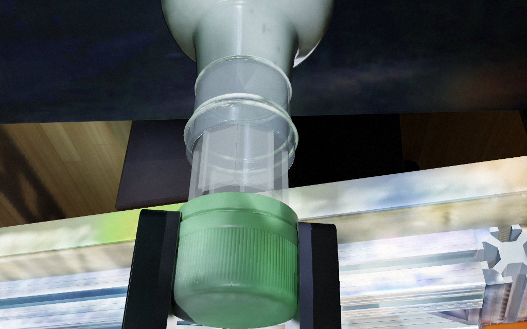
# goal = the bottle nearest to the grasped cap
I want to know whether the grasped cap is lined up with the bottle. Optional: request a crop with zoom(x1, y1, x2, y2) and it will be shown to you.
zoom(130, 109, 350, 329)
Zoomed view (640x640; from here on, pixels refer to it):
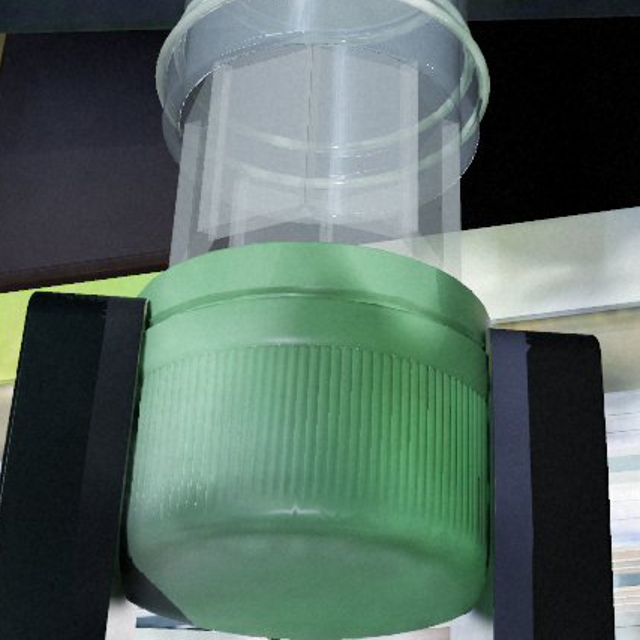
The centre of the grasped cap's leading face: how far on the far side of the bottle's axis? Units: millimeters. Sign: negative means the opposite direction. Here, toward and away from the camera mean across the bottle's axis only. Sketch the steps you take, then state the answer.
Leading end at (311, 326), bottle at (313, 289)
Gap along the axis ≈ 3.0 mm
Pushed straight on, it lands at (313, 290)
Its miss has a component of 1.6 px farther from the camera
Scale that way ≈ 7.49 px/mm
Offset = 1.6 / 7.49 = 0.2 mm
Answer: 0.2
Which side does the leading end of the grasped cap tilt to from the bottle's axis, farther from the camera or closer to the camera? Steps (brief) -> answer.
If it were straight, the grasped cap would be seen about 59° from end-on
It's seen about 64° from end-on
Its rear end leans 64 - 59 = 5° farther from the camera, so its leading end points closer to the camera
Answer: closer
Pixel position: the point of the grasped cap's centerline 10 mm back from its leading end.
(305, 462)
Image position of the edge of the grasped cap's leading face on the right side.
(491, 334)
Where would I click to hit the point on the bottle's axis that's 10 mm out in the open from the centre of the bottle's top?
(307, 416)
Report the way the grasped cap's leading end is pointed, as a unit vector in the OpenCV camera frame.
[0.01, -0.85, 0.53]
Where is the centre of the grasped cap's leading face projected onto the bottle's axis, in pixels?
(311, 325)
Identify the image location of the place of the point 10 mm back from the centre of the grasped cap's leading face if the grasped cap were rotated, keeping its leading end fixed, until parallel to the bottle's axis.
(305, 457)
